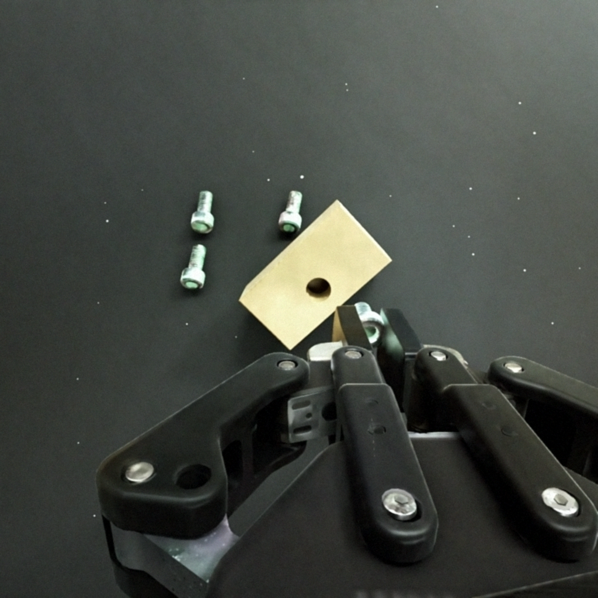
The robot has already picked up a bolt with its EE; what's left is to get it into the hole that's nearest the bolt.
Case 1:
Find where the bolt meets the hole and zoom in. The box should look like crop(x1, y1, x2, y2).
crop(270, 220, 430, 380)
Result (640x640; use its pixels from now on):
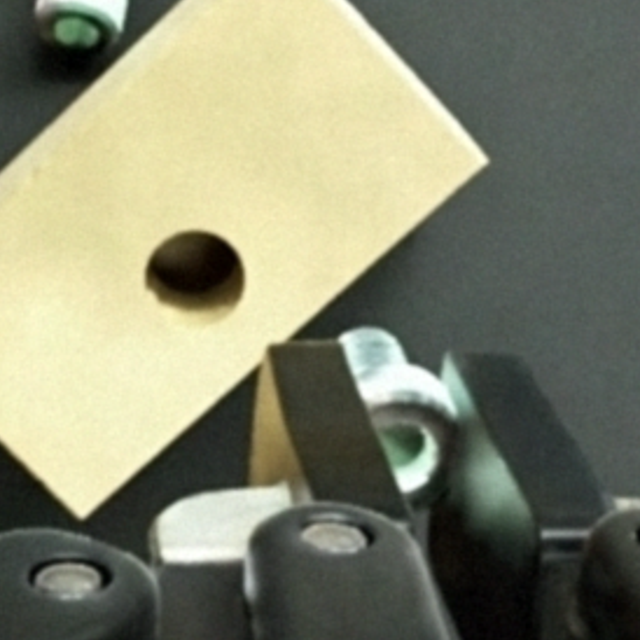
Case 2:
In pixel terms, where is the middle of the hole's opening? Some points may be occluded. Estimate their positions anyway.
(194,279)
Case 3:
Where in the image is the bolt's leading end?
(365,363)
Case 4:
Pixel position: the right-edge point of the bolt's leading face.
(402,355)
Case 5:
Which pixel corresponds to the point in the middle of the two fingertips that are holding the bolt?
(378,443)
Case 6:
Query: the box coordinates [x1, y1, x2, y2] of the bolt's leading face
[328, 328, 403, 398]
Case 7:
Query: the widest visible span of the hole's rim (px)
103
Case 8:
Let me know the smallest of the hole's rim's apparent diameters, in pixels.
98
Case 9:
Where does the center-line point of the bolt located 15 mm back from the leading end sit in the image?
(386,419)
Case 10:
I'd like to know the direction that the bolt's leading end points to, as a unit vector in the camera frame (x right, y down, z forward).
[0.00, -0.32, 0.95]
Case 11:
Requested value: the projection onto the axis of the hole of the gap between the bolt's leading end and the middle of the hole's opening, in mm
18.0
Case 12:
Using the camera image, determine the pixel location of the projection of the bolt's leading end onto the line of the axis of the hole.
(198,327)
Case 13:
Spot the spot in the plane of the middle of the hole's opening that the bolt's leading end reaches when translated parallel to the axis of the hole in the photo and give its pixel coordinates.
(347,312)
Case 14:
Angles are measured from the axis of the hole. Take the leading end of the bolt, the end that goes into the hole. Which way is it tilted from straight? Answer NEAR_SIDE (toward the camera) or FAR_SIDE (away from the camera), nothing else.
NEAR_SIDE
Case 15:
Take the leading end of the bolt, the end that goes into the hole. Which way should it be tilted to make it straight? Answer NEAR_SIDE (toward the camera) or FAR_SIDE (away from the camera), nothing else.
FAR_SIDE
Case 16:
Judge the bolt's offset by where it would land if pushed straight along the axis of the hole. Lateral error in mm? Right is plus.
15.7 mm
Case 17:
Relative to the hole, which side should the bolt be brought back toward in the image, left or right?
Left
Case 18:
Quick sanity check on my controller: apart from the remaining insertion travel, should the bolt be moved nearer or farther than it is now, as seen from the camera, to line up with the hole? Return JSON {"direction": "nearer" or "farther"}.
{"direction": "nearer"}
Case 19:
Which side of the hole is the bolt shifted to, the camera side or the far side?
The far side, 7.4 mm.
